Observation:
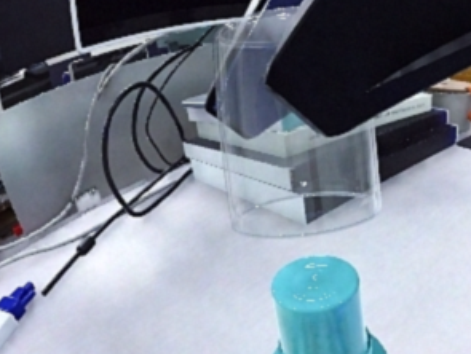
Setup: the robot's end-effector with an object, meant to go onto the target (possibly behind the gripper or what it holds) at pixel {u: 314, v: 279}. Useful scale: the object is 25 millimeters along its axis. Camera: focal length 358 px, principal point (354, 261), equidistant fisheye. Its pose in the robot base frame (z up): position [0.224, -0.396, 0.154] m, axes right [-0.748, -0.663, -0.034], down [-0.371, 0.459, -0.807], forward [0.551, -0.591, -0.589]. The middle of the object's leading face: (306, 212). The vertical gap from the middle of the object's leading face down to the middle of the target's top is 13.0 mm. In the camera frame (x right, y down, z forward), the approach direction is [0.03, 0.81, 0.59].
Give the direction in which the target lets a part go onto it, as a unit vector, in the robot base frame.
[0.00, 0.00, -1.00]
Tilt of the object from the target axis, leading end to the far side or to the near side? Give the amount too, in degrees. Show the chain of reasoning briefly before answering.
If it were straight, the object would be seen about 62° from end-on
It's seen about 75° from end-on
Its top leans 75 - 62 = 13° to the far side, so its leading end points to the near side
=> 13° to the near side
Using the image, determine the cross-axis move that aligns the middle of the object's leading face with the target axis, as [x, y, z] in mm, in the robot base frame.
[1.3, -1.1, 0.0]
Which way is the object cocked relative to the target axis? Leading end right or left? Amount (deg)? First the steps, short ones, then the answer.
Leading end at (306, 212)
20 mm back along its center line: (290, 64)
If it were straight, that would be at (291, 63)
The difference has a component of 0.6 px left
At about 8.26 px/mm, that's 0.6 / 8.26 = 0.1 mm
Its top leans asin(0.1 / 20) = 0° that way
=> 0°
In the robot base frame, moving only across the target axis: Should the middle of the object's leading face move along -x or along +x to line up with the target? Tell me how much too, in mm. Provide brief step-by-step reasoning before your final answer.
Move right ≈ 0.0 mm, along [-0.62, -0.78, 0.00]
Move to the far side ≈ 1.7 mm, along [0.78, -0.62, 0.00]
x: 0.0 × -0.62 + 1.7 × 0.78 = 1.3 mm
=> 1.3 mm +x
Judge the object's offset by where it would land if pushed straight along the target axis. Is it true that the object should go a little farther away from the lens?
Yes
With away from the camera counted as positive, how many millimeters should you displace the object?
1.7 mm
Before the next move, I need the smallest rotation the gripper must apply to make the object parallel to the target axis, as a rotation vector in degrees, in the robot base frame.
[-8, -10, 0]
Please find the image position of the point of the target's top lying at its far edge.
(311, 253)
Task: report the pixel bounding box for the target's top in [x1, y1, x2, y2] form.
[270, 253, 359, 310]
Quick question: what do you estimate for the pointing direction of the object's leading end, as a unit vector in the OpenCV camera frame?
[0.07, 0.91, 0.40]
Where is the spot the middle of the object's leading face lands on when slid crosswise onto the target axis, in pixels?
(305, 207)
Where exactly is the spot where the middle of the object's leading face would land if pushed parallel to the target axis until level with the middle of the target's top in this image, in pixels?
(315, 285)
